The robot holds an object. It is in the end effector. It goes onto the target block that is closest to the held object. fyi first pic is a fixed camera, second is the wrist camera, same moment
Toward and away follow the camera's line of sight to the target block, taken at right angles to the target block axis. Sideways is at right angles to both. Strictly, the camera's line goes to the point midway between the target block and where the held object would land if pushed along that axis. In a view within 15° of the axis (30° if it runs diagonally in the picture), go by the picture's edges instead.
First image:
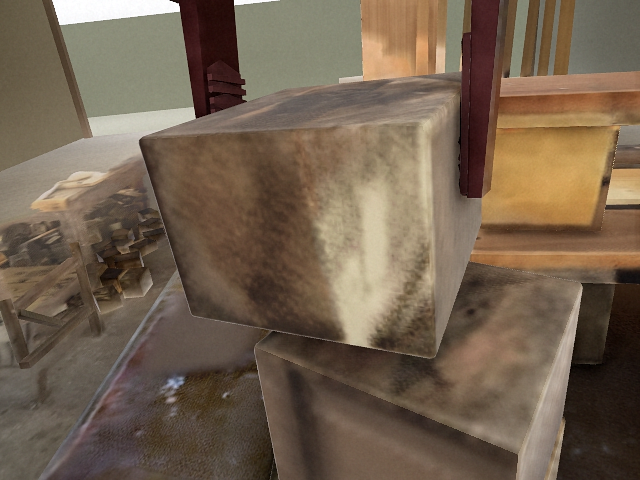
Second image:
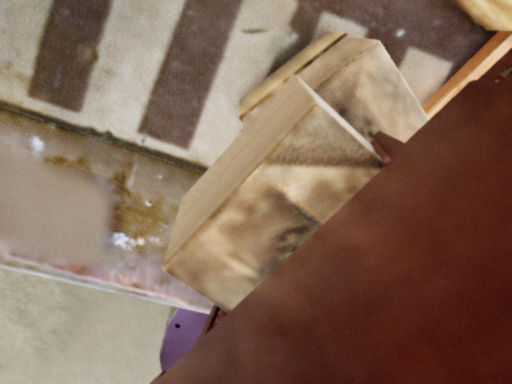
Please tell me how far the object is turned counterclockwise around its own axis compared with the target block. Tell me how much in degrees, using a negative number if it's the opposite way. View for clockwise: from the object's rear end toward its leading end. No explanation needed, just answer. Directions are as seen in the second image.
11
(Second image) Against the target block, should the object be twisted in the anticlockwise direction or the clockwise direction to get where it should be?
clockwise
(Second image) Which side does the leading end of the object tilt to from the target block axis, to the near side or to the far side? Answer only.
Near side
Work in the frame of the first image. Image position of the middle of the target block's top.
[425, 311]
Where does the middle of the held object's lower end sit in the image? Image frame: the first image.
[350, 267]
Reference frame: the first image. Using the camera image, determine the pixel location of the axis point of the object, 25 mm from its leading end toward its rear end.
[342, 206]
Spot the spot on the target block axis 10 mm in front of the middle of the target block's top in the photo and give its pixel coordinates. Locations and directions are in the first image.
[425, 285]
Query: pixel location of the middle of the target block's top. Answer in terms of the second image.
[356, 159]
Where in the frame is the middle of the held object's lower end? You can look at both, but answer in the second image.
[300, 194]
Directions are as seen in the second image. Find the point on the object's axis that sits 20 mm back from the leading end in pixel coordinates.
[305, 212]
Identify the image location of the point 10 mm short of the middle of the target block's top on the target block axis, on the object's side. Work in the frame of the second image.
[361, 165]
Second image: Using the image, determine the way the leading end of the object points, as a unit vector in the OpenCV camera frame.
[-0.04, -0.41, 0.91]
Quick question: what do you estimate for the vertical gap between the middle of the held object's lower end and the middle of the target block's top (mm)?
6.9
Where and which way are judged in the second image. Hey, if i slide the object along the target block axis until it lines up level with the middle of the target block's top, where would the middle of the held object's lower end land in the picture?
[298, 189]
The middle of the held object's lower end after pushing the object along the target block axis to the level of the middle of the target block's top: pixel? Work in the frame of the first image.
[351, 283]
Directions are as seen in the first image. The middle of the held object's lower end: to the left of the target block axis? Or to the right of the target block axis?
Left
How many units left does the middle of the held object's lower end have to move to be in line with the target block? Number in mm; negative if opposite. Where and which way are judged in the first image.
-26.1
